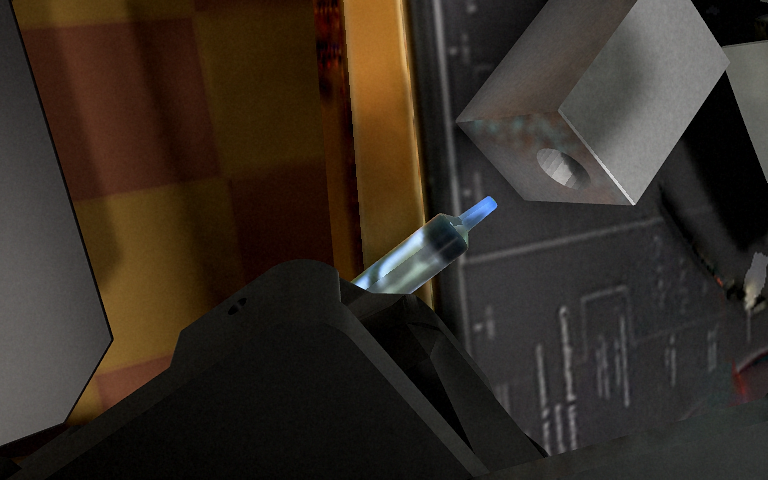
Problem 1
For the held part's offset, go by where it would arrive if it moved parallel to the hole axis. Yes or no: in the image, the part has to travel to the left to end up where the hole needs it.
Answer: No

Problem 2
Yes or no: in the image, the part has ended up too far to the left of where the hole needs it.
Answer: Yes

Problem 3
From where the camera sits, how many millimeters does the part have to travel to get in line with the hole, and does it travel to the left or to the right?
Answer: 9.4 mm, to the right

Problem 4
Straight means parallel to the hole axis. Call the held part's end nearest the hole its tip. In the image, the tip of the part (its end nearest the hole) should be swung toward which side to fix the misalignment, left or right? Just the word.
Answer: left

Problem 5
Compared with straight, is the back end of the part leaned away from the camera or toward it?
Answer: Away from the camera

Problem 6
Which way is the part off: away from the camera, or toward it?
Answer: toward
